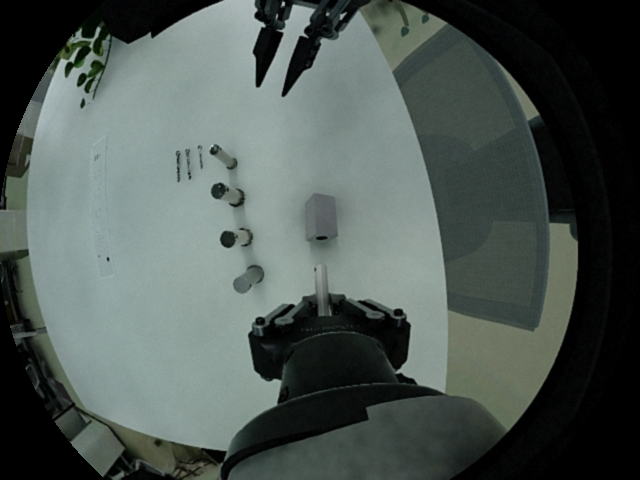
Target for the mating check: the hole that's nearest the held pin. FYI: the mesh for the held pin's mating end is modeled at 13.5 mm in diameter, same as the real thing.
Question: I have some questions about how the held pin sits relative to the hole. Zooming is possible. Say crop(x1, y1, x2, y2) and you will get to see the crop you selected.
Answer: crop(270, 210, 380, 320)
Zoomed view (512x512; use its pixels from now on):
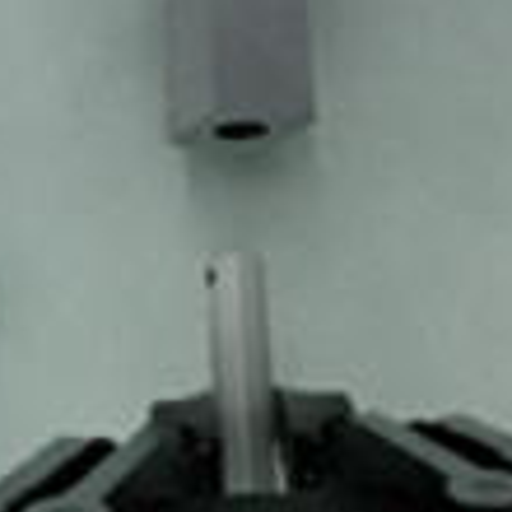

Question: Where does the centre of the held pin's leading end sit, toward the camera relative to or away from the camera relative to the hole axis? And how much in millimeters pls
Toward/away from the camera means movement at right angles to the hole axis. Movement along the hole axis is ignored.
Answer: Hard to tell from this view: somewhere between 16.0 mm toward and 0.0 mm. A closer look or another angle would help.

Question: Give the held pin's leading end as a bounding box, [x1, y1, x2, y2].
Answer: [206, 253, 264, 274]

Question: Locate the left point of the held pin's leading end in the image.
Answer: (206, 265)

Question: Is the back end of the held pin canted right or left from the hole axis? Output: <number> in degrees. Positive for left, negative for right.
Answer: -0.7

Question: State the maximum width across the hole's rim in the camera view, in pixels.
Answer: 57 px

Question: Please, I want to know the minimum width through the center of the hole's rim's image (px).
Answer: 17 px

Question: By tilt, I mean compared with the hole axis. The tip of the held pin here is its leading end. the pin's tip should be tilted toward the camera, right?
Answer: yes

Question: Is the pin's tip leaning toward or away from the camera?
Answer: It's leaning away from the camera.

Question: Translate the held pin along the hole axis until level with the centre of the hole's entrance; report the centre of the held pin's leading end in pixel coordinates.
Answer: (229, 124)

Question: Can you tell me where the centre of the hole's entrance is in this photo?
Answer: (241, 130)

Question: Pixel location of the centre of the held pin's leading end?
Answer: (235, 264)

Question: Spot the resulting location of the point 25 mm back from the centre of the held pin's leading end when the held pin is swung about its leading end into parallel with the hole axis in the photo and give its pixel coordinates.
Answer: (240, 370)
